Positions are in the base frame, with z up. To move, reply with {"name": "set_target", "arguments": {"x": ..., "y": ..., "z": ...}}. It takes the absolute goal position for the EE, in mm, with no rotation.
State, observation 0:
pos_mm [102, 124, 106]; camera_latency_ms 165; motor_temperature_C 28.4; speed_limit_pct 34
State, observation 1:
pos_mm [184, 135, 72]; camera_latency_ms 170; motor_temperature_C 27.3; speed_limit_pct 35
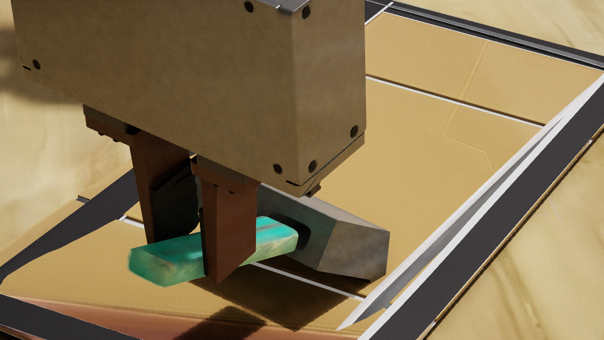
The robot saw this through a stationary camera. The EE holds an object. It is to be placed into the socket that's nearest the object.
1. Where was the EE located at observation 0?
[102, 124, 106]
